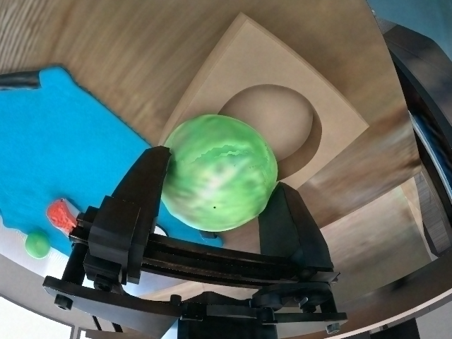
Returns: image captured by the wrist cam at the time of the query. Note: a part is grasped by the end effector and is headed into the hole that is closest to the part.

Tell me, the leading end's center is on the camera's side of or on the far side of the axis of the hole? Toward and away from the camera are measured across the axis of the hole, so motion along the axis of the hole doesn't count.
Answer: Far side
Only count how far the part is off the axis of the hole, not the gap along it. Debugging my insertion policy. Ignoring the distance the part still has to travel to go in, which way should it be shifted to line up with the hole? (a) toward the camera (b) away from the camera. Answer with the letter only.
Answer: a
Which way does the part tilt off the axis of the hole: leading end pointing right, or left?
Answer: Left
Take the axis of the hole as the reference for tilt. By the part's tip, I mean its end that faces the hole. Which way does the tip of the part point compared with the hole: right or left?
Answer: Left
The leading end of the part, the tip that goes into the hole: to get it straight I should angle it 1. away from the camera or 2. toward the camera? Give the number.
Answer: 2
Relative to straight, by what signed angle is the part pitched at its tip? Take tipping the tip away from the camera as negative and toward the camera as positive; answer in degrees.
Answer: -8.9°
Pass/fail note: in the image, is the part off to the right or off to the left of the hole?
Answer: Off to the left
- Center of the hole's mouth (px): [265, 141]
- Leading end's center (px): [215, 171]
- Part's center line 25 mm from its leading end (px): [215, 204]
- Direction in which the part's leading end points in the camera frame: [-0.04, -0.57, 0.82]
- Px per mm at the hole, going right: 1.8
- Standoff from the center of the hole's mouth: 11.4 mm
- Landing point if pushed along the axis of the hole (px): [216, 157]
